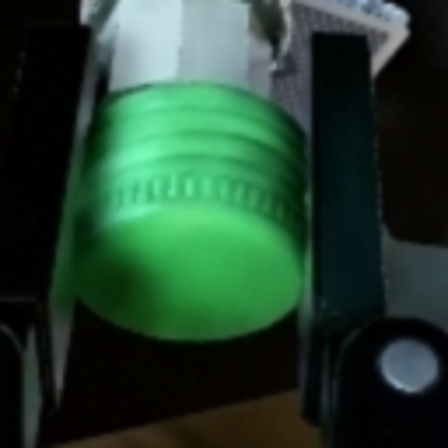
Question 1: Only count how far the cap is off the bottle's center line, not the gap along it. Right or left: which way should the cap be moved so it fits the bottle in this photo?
left
